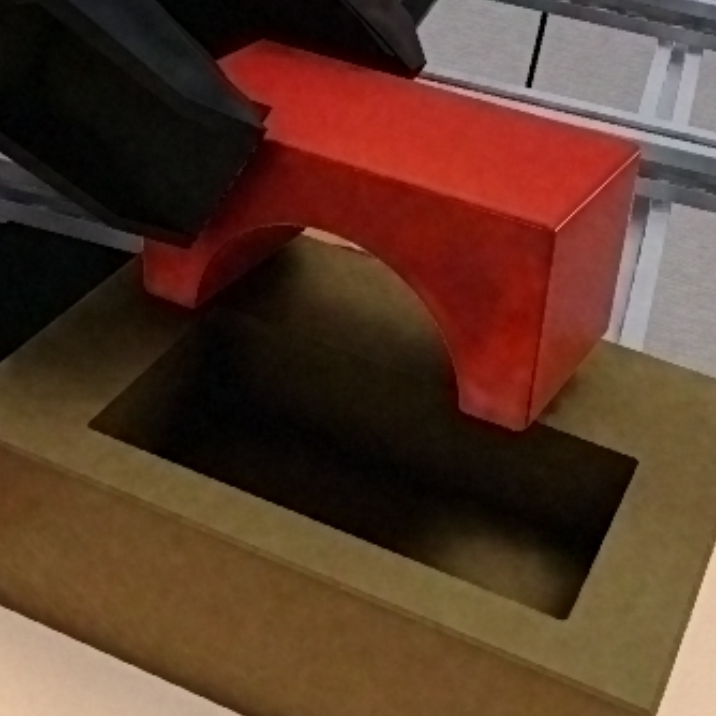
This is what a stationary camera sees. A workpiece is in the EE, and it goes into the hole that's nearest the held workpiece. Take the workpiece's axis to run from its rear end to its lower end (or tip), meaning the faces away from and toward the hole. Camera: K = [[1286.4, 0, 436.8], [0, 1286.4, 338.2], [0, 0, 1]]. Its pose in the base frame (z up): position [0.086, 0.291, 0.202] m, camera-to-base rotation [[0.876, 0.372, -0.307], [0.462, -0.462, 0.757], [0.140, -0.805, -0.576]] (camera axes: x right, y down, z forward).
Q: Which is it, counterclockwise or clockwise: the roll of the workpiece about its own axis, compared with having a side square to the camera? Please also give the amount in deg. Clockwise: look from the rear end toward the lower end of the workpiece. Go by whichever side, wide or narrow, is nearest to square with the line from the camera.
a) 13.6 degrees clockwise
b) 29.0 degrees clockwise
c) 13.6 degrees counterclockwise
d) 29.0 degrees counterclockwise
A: b
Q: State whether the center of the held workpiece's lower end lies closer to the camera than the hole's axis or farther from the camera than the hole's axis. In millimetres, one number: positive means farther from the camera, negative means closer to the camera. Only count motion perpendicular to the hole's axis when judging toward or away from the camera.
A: 24
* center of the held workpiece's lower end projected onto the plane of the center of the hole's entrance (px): (372, 336)
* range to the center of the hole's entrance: 16.7 cm
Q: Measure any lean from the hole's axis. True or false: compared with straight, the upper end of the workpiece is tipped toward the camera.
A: False
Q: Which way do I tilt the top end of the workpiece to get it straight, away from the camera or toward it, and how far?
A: Toward the camera, 2.1 degrees
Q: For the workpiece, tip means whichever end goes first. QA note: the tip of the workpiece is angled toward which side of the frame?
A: Right
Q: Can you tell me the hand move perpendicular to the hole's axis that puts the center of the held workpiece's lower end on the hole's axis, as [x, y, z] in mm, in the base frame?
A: [11.8, -20.7, 0.0]
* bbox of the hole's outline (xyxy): [84, 303, 640, 622]
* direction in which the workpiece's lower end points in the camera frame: [-0.07, 0.83, 0.55]
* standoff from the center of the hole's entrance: 4 mm
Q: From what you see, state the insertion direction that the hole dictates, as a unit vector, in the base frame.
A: [0.00, 0.00, -1.00]
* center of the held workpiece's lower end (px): (375, 314)
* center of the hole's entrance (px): (370, 443)
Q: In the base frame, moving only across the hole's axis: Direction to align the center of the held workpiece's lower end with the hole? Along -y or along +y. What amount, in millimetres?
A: -y, 21 mm
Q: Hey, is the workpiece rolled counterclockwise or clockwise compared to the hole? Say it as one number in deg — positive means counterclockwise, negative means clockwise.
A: -6.0
